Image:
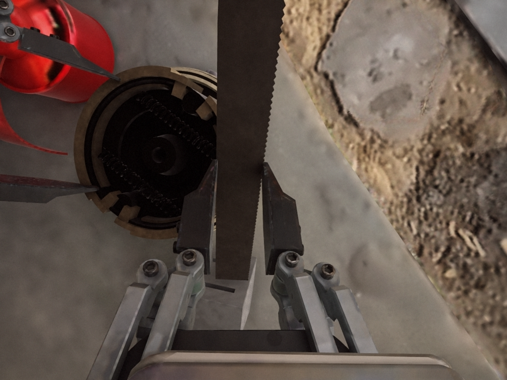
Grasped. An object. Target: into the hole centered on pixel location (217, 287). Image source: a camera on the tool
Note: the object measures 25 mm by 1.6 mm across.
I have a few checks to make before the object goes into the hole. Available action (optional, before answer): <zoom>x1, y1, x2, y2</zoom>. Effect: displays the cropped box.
<zoom>150, 160, 310, 320</zoom>
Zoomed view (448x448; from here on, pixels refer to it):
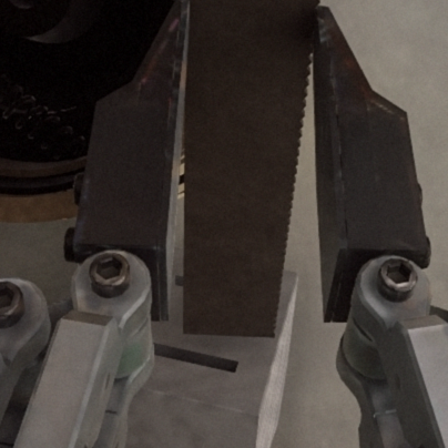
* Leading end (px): x=229, y=333
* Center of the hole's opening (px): x=189, y=356
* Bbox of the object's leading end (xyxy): [182, 328, 274, 337]
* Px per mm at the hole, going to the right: 3.5
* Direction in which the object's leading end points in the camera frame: [-0.09, 0.73, 0.68]
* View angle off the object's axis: 31.4°
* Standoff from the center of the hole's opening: 13.3 mm
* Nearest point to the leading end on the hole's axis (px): x=191, y=324
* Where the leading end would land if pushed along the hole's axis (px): x=226, y=366
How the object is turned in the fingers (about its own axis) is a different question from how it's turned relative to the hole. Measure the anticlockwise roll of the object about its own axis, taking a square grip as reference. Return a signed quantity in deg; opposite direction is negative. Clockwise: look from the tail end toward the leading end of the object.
-1.4
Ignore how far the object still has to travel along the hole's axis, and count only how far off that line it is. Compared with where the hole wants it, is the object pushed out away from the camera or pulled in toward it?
Pulled in
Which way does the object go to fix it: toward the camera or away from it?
Away from the camera, 2.9 mm.
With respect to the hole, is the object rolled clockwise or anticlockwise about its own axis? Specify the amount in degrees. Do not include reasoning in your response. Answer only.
Anticlockwise, 12.6°
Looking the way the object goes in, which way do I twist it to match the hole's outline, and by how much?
Clockwise, 12.6°
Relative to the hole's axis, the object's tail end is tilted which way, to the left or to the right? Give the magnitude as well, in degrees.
Left, 0.3°
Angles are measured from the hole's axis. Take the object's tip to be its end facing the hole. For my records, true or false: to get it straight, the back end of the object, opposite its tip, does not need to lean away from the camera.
False
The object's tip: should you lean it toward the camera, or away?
toward
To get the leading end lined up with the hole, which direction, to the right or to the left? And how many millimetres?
Left, 10.5 mm
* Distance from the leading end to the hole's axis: 10.9 mm
